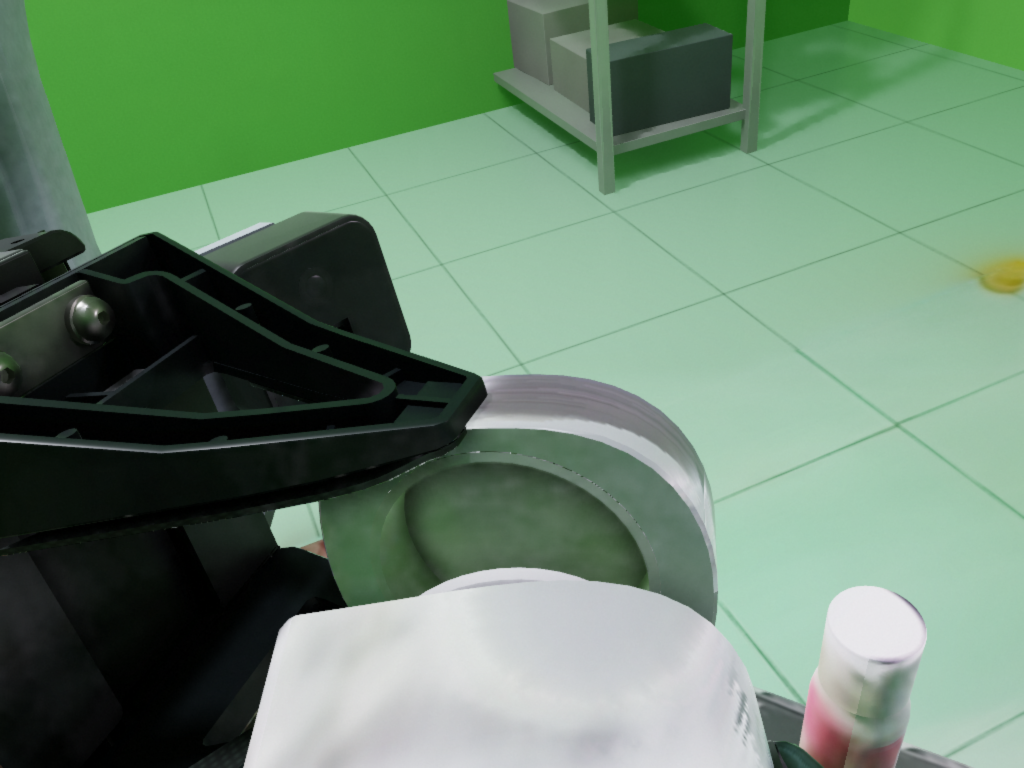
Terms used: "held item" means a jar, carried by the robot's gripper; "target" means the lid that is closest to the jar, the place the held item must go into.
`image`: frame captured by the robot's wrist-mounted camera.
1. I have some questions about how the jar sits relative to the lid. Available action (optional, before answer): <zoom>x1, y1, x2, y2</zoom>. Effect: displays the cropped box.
<zoom>270, 238, 800, 768</zoom>
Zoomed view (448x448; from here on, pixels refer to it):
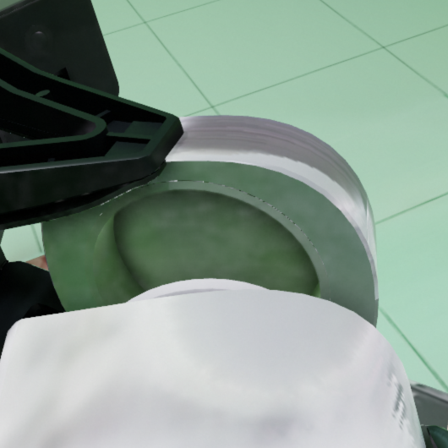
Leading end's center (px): (209, 367)
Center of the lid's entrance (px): (203, 287)
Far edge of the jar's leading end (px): (187, 442)
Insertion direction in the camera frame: [0.21, -0.48, 0.85]
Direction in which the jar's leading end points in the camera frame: [0.00, -0.50, 0.86]
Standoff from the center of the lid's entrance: 12.6 mm
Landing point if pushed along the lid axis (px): (225, 309)

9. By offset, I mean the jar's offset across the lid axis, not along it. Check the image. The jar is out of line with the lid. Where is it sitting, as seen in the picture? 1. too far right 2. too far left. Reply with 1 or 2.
1

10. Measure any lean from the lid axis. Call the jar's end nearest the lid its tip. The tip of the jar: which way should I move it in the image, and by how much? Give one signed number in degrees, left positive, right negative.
-12.1°

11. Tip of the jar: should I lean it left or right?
Right.

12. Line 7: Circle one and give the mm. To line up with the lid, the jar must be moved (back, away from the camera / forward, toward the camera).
Forward, toward the camera, 3.3 mm

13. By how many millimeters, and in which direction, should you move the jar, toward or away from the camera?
3.3 mm toward the camera
